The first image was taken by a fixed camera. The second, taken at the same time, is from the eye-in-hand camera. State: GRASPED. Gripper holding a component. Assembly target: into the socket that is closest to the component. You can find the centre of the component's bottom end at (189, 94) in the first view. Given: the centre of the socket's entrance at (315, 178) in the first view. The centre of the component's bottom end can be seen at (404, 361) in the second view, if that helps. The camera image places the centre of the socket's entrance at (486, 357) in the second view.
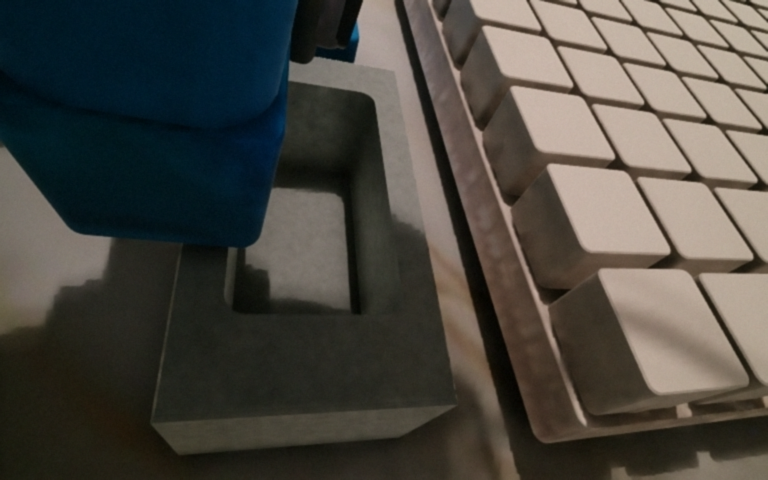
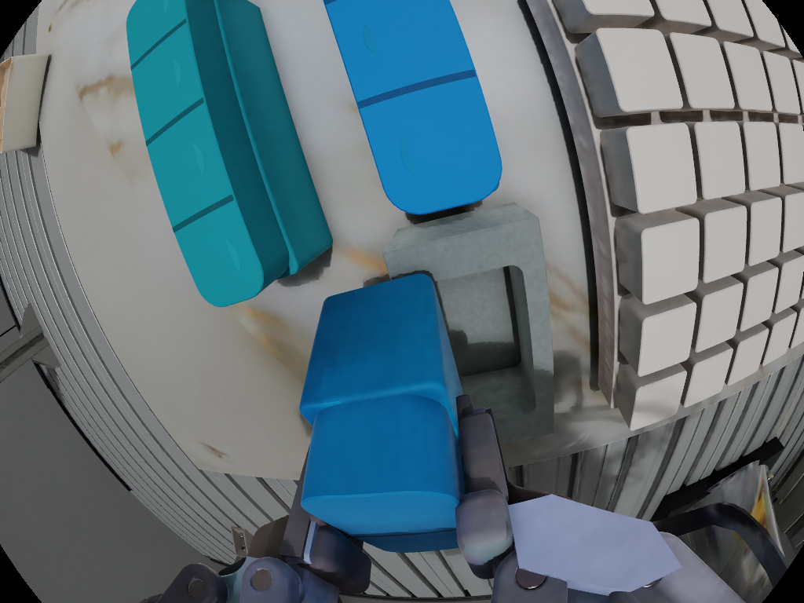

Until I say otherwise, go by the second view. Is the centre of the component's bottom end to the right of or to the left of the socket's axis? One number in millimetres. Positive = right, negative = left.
-28.6
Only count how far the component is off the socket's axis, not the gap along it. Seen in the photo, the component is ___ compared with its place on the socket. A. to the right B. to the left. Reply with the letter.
B
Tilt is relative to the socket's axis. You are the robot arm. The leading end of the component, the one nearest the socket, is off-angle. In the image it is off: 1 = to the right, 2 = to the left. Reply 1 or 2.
2
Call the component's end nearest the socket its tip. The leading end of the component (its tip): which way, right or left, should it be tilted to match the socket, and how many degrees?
Right, 7°
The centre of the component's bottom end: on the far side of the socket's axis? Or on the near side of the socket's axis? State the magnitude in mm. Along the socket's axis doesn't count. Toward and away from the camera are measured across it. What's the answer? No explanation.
Near side, 5.2 mm
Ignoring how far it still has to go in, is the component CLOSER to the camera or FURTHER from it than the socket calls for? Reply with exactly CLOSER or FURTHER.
CLOSER
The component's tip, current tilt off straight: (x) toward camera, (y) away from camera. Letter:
x
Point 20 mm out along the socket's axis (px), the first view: (329, 110)
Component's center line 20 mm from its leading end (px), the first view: (183, 18)
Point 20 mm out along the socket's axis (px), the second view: (492, 393)
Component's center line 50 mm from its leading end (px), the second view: (408, 509)
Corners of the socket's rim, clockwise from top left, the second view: (418, 285), (521, 262), (536, 412), (457, 426)
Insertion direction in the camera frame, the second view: [0.12, -0.42, 0.90]
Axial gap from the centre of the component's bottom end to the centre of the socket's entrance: 9.5 mm
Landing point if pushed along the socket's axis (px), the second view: (407, 346)
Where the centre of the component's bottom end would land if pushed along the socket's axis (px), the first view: (193, 128)
